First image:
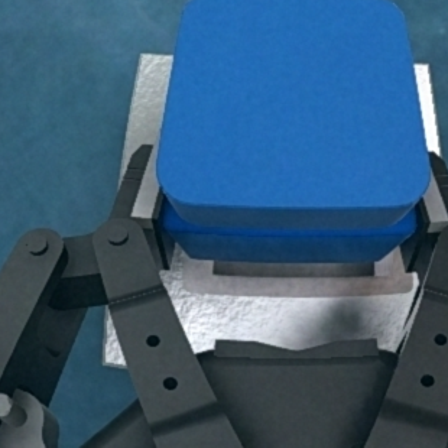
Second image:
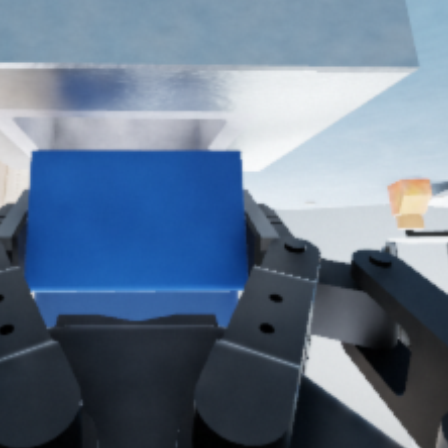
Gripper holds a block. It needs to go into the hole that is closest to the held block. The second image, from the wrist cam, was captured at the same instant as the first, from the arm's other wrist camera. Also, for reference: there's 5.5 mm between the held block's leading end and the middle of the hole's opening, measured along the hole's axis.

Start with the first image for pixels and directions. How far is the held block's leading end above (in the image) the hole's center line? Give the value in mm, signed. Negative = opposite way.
3.8
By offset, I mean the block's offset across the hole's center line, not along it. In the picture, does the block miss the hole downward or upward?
It misses upward in the picture.
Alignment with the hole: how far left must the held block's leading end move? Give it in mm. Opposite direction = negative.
-5.0
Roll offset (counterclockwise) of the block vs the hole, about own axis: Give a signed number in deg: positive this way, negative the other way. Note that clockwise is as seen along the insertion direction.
0
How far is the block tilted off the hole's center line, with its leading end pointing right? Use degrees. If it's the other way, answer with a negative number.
0
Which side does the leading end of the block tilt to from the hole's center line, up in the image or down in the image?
Down
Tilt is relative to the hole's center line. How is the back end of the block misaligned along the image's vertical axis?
Tilted up
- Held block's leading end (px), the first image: [286, 173]
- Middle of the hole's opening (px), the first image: [299, 187]
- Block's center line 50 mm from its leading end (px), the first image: [293, 101]
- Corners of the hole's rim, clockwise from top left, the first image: [215, 102], [382, 107], [393, 275], [203, 274]
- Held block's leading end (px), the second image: [136, 161]
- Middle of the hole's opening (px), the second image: [122, 144]
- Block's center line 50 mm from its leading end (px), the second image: [136, 307]
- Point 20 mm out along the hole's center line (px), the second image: [121, 200]
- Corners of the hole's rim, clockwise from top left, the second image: [9, 117], [229, 119], [197, 162], [50, 161]
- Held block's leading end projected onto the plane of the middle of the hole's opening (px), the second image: [136, 147]
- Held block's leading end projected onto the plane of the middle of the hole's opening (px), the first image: [285, 177]
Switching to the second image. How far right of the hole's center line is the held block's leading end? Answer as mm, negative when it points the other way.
5.1
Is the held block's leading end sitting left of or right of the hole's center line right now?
Right
